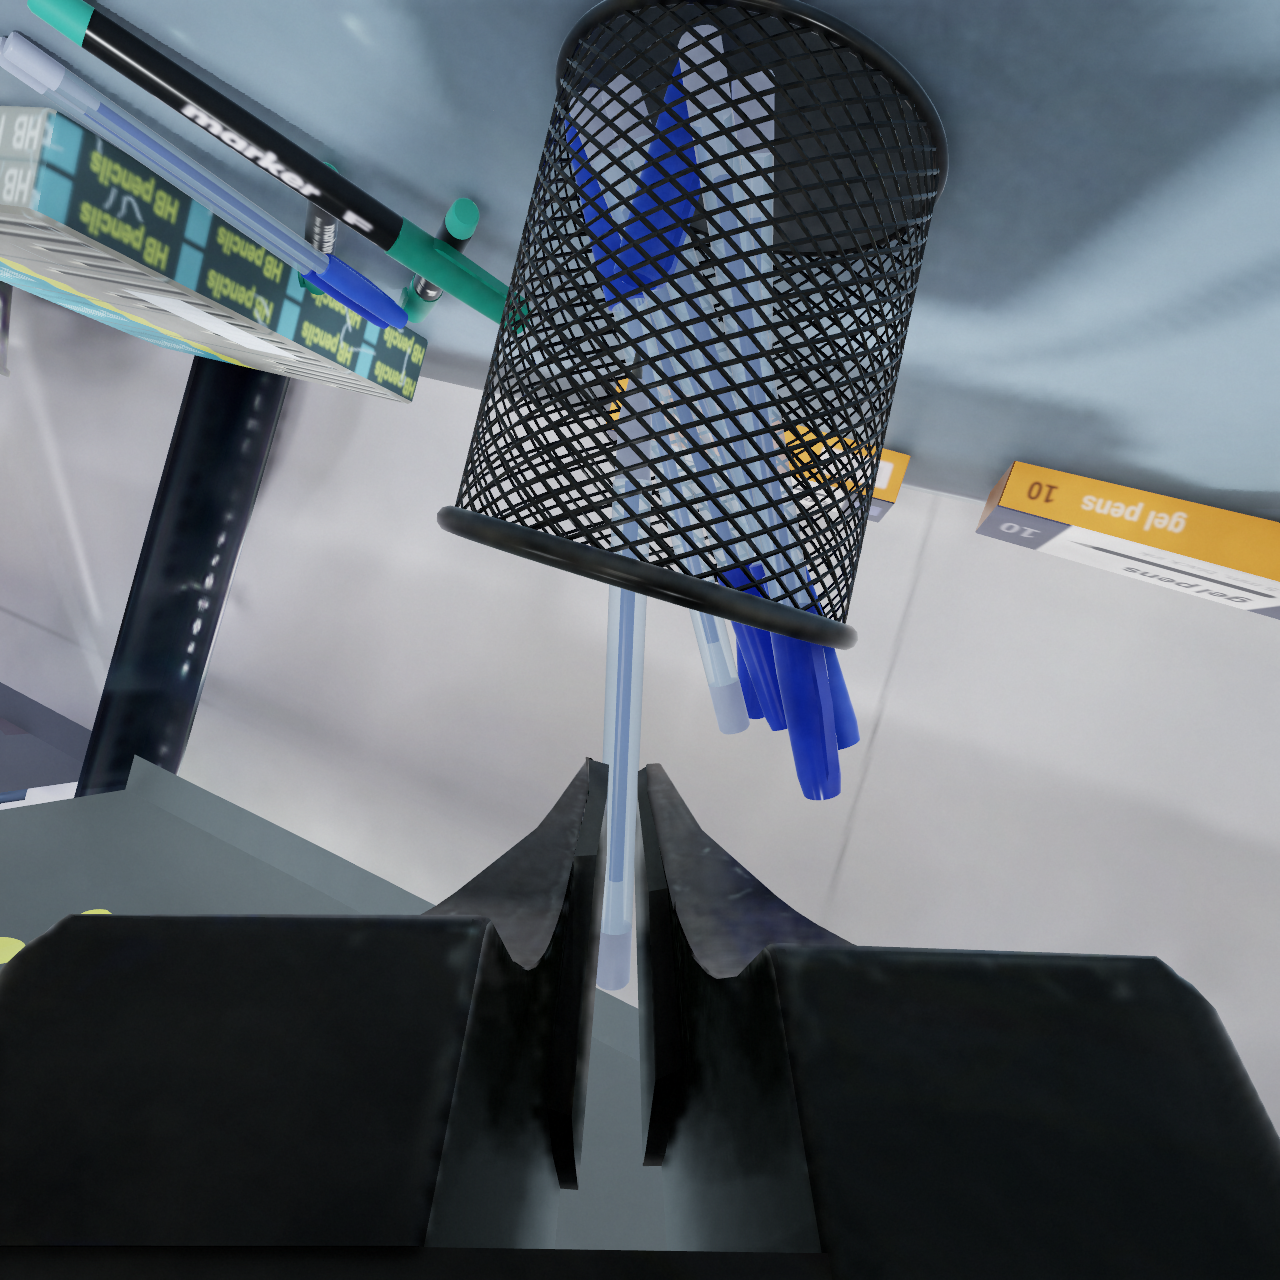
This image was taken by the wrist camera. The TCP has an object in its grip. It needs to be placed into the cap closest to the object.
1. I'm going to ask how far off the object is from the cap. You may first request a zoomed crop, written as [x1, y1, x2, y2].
[480, 170, 760, 450]
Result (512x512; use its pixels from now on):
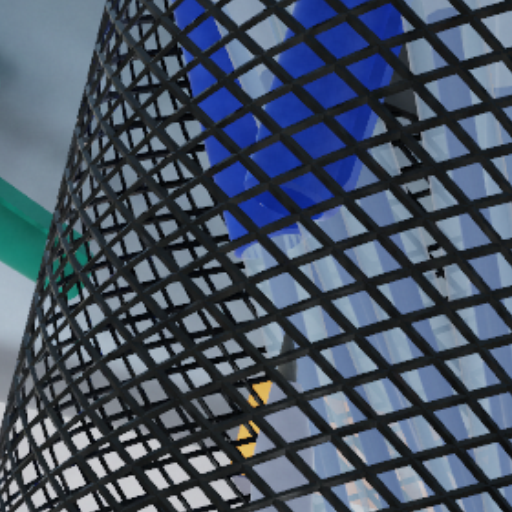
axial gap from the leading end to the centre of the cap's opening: 10.8 mm
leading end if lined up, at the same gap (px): (257, 307)

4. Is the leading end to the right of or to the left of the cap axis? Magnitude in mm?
3.6 mm right

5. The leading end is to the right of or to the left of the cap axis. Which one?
right
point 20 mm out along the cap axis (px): (232, 396)
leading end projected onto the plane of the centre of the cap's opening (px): (318, 223)

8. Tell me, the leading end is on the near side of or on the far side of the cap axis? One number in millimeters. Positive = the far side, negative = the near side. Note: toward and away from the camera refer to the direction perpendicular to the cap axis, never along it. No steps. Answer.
2.8

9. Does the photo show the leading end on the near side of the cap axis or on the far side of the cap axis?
far side

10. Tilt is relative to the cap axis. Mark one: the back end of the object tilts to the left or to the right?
right

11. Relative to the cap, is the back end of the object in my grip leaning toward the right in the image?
Yes
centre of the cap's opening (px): (287, 201)
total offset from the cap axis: 4.6 mm
